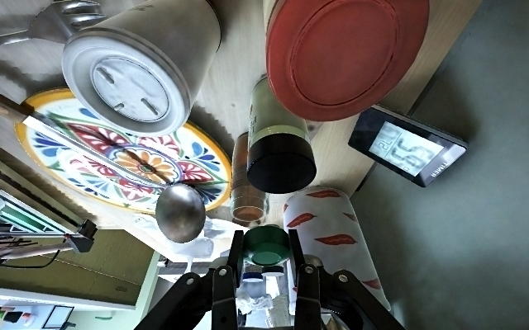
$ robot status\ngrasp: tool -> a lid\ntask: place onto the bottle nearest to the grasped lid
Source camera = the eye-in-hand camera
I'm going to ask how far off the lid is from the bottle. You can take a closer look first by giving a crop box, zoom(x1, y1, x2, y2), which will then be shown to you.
zoom(200, 170, 320, 290)
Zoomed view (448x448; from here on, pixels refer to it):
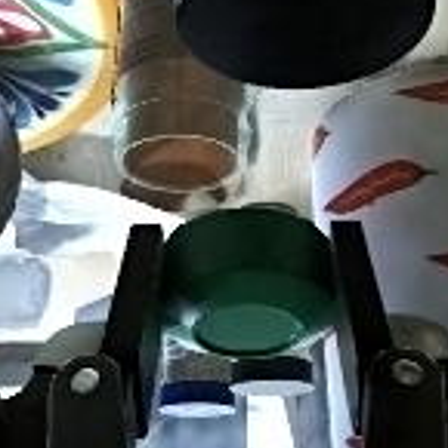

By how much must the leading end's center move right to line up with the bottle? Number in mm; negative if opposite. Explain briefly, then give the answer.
Leading end at [246, 257], bottle at [181, 165]
Gap along the axis ≈ 26.3 mm
Pushed straight on, it lands at [244, 154]
Its miss has a component of 62.7 px right
Scale that way ≈ 3.83 px/mm
Offset = 62.7 / 3.83 = 16.4 mm
Final answer: -16.4

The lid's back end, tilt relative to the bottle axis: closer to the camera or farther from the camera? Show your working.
If it were straight, the lid would be seen about 71° from end-on
It's seen about 59° from end-on
Its back end leans 71 - 59 = 12° closer to the camera, so its leading end points farther from the camera
Final answer: Closer

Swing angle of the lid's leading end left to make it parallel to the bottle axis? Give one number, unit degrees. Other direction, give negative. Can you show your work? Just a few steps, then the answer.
Leading end at [246, 257]
10 mm back along its center line: [247, 299]
If it were straight, that would be at [246, 302]
The difference has a component of 0.2 px left
At about 4.47 px/mm, that's 0.2 / 4.47 = 0.0 mm
Its back end leans asin(0.0 / 10) = 0° that way
Final answer: 0

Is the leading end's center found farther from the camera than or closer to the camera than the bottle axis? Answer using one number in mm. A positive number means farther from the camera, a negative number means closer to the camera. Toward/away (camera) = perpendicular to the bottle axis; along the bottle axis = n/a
-6.5

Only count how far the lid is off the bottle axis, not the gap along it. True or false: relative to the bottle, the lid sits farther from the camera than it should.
False
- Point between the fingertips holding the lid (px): [246, 252]
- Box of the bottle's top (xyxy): [115, 133, 247, 192]
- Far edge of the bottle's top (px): [183, 192]
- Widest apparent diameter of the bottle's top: 131 px
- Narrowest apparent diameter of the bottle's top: 58 px
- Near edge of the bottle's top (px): [179, 133]
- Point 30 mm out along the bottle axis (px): [175, 282]
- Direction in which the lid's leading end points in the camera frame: [-0.02, -0.61, 0.79]
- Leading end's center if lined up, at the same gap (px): [176, 266]
